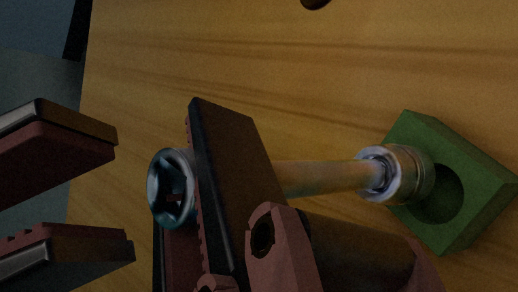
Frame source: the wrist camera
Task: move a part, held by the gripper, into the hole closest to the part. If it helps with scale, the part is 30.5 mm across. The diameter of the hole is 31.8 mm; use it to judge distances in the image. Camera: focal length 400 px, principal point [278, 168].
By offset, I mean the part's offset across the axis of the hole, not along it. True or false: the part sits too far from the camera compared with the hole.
True

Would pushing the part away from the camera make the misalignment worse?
Yes

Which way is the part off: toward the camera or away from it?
Away from the camera, 12 mm.

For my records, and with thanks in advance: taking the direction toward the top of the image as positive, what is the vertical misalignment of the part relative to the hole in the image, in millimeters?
+10 mm

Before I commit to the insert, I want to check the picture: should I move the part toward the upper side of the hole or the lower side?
Move it toward the lower side in the picture.

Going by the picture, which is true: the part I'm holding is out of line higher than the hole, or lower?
higher

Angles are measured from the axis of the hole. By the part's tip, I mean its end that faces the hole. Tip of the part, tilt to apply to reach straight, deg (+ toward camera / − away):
3°
